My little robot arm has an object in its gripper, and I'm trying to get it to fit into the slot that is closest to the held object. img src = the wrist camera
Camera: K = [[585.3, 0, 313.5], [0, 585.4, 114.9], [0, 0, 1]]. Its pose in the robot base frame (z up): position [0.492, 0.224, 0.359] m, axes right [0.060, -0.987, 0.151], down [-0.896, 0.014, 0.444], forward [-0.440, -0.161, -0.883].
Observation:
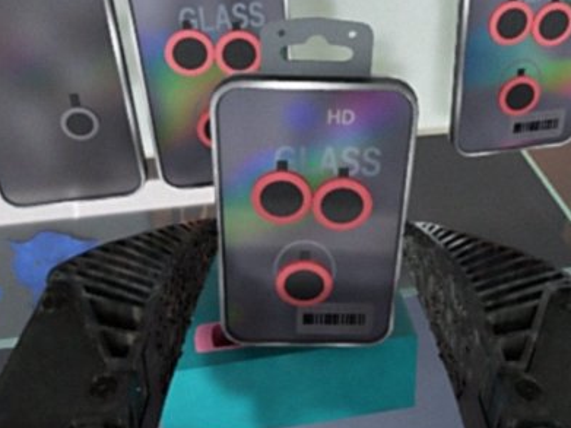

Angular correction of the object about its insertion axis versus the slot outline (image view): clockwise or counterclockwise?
counterclockwise

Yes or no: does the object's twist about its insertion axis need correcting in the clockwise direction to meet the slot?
No

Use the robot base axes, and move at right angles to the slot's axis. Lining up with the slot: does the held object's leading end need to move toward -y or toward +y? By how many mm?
+y, 3.3 mm

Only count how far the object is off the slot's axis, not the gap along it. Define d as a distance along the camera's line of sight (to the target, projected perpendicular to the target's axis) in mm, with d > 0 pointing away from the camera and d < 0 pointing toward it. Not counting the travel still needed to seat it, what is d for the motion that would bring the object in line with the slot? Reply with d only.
11.1

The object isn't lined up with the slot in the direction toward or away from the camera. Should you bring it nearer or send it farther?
Farther

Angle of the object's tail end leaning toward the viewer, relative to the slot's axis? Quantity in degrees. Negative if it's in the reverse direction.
-1

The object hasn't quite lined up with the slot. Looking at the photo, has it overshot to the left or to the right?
It has overshot to the right.

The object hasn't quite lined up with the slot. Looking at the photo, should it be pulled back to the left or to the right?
It should be pulled back to the left.

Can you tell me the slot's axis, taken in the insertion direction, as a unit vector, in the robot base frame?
[-0.99, -0.11, 0.00]

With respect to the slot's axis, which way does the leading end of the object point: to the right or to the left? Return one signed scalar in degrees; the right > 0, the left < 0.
-5

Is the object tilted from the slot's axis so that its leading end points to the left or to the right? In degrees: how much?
left, 5°
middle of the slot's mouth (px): (293, 325)
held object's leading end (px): (306, 337)
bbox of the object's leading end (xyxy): [235, 327, 377, 348]
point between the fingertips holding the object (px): (310, 201)
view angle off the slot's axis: 43°
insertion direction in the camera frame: [0.05, 0.89, 0.46]
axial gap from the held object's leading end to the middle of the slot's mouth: 5.4 mm
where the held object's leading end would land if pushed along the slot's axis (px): (307, 349)
